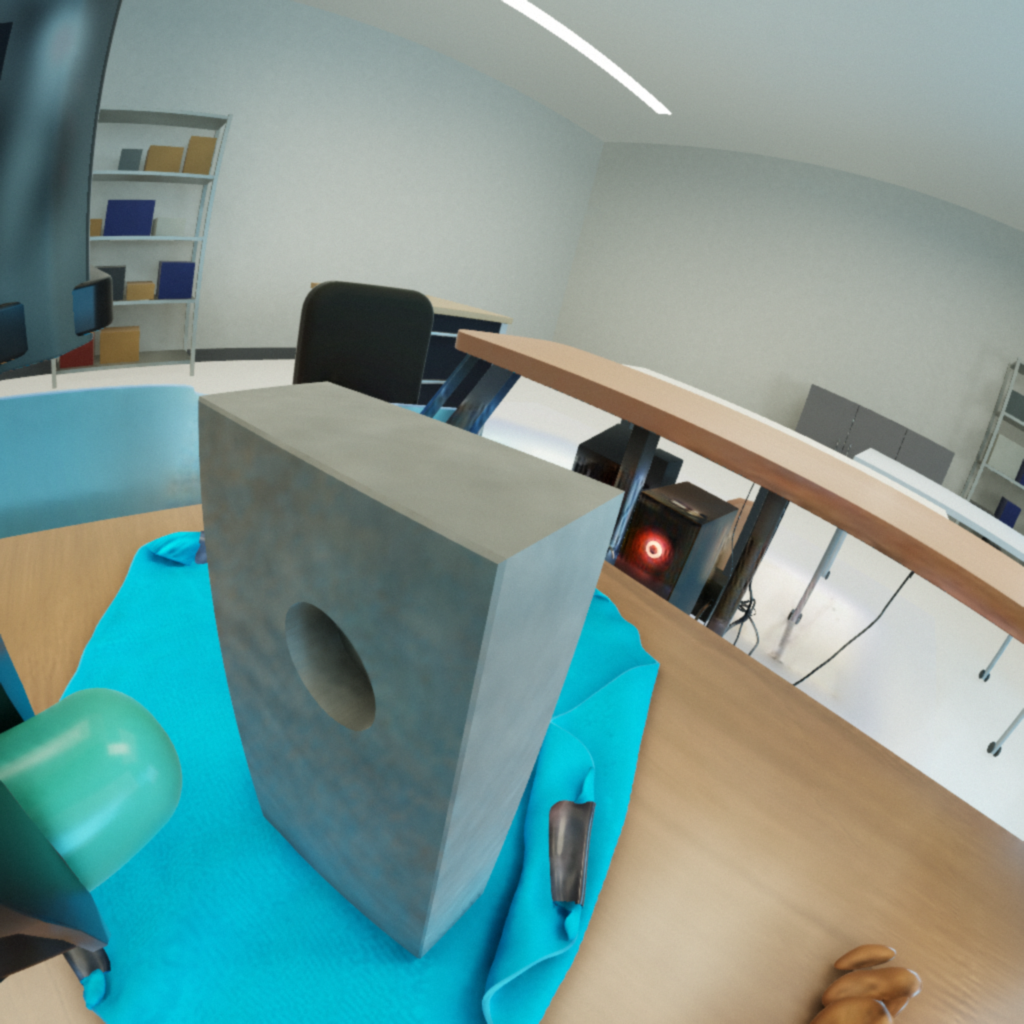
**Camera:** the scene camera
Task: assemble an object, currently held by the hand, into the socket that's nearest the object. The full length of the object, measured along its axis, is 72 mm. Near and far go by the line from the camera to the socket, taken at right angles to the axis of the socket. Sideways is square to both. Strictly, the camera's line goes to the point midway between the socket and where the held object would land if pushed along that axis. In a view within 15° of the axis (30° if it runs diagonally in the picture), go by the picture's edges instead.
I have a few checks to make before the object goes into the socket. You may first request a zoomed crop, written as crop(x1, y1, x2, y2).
crop(0, 430, 530, 960)
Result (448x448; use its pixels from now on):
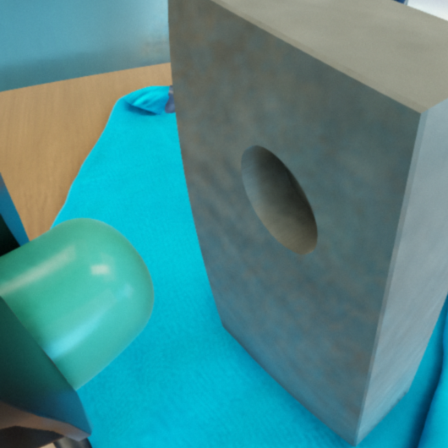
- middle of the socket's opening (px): (275, 201)
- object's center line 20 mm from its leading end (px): (49, 305)
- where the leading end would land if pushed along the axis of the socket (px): (268, 197)

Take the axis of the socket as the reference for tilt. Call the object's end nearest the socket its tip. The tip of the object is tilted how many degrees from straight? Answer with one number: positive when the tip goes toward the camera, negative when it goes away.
+9°

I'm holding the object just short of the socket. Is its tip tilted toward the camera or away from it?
Toward the camera.
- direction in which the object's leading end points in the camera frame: [0.66, -0.28, 0.69]

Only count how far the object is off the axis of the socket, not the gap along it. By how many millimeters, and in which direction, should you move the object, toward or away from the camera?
1.8 mm toward the camera

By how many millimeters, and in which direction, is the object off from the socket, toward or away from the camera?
1.8 mm away from the camera
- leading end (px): (144, 261)
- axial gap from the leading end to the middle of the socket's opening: 28.3 mm

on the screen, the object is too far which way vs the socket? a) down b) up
b
